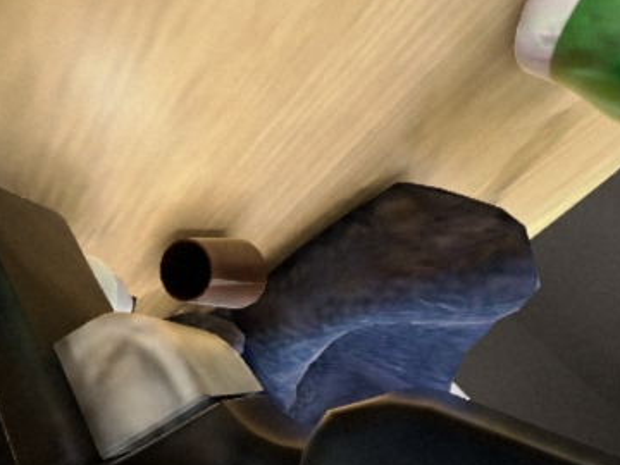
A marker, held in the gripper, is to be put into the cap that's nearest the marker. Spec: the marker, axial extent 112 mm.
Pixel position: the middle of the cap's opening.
(184, 270)

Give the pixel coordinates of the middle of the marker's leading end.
(134, 305)

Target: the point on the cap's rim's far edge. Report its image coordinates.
(160, 270)

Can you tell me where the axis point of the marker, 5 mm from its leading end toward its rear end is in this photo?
(123, 303)

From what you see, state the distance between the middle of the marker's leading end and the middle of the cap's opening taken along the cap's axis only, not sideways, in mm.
10 mm

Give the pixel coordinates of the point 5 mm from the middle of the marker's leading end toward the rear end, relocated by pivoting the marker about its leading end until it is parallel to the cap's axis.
(120, 306)

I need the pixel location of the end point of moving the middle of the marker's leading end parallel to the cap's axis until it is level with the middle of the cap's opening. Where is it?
(161, 304)

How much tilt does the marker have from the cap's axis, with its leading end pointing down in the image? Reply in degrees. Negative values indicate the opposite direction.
8

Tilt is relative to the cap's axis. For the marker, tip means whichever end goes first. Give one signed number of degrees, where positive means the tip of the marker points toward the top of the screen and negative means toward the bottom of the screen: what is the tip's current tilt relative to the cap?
-8

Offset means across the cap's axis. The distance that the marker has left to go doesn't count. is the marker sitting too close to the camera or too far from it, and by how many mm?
too far from the camera, 7 mm

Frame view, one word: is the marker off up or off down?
down

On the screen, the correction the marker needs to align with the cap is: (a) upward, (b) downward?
(a) upward
